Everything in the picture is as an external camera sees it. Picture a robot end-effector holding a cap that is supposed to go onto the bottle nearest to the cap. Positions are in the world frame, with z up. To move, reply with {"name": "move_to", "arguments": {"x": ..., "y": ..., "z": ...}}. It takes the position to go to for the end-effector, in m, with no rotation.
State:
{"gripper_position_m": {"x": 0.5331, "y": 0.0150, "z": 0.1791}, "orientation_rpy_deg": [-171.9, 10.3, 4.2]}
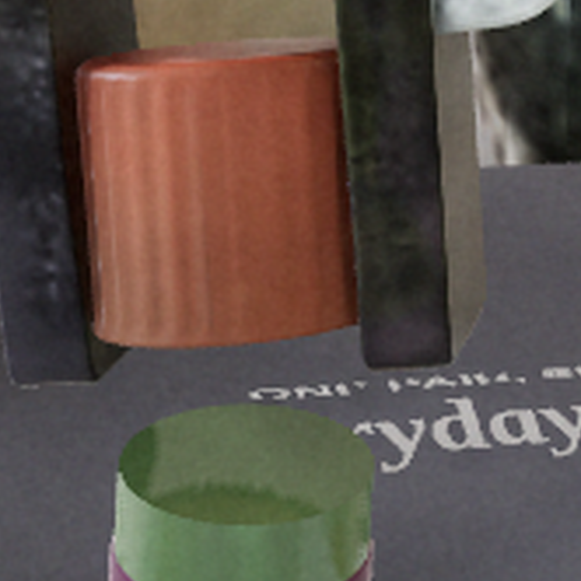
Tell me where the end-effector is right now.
{"x": 0.5331, "y": 0.0150, "z": 0.1791}
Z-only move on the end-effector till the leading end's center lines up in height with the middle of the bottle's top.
{"name": "move_to", "arguments": {"x": 0.5331, "y": 0.0150, "z": 0.1668}}
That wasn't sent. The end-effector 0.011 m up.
{"name": "move_to", "arguments": {"x": 0.5331, "y": 0.0150, "z": 0.1901}}
